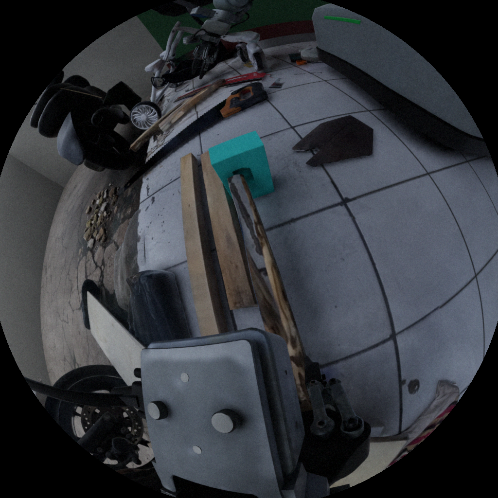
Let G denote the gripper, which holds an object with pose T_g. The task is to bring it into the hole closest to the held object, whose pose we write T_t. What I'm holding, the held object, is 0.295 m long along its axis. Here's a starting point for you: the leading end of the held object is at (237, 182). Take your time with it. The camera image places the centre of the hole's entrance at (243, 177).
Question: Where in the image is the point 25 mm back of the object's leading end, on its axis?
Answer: (242, 197)
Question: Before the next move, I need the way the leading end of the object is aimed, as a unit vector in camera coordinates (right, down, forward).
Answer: [-0.27, -0.91, 0.31]
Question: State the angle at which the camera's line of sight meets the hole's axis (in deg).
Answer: 47 deg
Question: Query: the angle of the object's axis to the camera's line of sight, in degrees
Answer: 51 deg
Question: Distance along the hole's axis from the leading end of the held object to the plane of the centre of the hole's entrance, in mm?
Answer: 5 mm
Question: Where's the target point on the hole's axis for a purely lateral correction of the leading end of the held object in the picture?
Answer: (244, 180)
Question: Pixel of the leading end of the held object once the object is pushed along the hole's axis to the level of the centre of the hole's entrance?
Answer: (237, 179)
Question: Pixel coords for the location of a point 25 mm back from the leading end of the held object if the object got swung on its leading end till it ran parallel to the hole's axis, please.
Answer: (242, 196)
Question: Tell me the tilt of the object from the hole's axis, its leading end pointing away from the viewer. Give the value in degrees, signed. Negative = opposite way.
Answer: -3
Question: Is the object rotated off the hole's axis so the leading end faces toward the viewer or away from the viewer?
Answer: Toward
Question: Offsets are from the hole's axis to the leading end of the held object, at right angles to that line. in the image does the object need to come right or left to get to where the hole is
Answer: right
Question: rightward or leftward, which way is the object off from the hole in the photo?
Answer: leftward
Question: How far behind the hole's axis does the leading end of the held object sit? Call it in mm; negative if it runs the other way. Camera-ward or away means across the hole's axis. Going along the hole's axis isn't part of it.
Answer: 0
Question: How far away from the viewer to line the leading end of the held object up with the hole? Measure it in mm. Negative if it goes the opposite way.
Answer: 0
